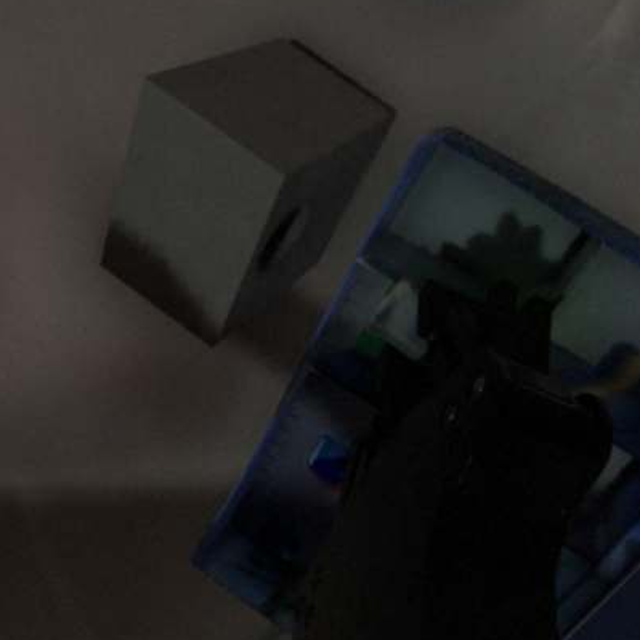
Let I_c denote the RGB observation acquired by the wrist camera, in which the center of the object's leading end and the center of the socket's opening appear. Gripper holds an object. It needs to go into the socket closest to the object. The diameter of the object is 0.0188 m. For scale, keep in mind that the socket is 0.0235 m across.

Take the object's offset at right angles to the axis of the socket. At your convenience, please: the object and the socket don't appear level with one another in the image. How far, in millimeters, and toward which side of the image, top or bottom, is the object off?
Toward the top, 1.7 mm
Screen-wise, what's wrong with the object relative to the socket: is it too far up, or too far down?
It's too far up on the screen.
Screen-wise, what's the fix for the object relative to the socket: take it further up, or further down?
Take it further down on the screen.
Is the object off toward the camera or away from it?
away
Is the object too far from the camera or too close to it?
Too far from the camera, by 3.4 mm.
